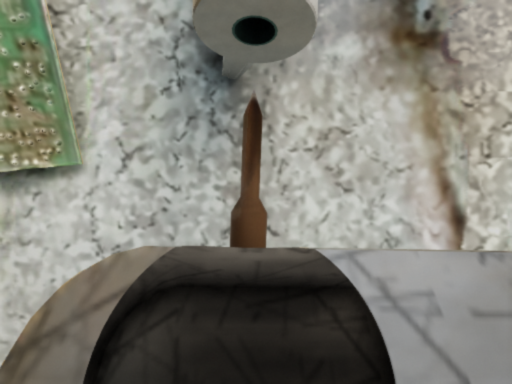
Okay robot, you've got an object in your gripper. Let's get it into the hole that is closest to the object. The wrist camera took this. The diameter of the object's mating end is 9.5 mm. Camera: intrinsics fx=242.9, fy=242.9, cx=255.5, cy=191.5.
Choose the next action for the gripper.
Move the object 6.0 mm further from the camera. Then slide it straight in.
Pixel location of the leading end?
(254, 88)
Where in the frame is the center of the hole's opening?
(254, 31)
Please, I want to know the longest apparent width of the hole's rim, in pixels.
41 px
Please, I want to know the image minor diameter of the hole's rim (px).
27 px
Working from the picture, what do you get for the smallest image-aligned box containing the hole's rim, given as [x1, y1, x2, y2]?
[234, 17, 275, 44]
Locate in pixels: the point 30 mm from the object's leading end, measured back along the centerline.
(249, 204)
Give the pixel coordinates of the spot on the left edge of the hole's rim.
(234, 31)
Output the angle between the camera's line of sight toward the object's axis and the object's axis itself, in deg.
69°
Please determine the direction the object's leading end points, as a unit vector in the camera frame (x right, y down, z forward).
[0.04, -1.00, -0.03]
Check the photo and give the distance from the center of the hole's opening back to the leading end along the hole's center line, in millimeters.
18.5 mm
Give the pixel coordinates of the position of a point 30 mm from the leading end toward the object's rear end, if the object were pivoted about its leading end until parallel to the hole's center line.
(250, 205)
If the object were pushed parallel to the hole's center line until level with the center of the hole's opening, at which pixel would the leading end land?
(256, 16)
